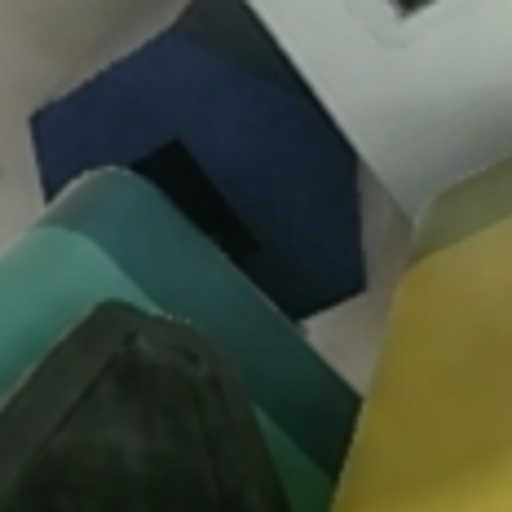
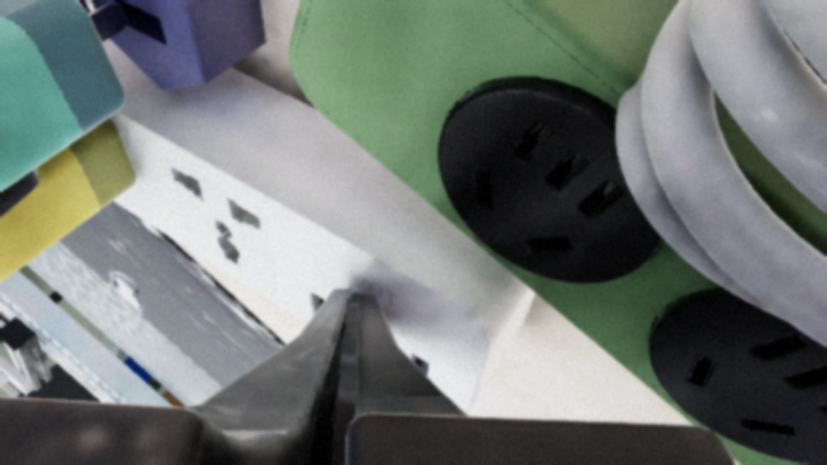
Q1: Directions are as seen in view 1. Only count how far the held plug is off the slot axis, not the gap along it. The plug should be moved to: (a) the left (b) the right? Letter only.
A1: a
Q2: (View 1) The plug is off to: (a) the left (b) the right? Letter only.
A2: b
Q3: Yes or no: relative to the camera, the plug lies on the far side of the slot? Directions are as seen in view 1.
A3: Yes
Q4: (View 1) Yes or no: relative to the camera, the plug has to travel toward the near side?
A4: Yes
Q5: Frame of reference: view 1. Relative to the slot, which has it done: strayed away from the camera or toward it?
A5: away
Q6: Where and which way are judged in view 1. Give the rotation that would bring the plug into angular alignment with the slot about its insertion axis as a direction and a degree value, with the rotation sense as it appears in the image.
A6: clockwise 12 deg
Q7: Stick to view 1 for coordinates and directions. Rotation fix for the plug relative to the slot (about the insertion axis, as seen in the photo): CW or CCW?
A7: CW
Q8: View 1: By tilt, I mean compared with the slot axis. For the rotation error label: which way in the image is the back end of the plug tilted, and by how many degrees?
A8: Left, 5°
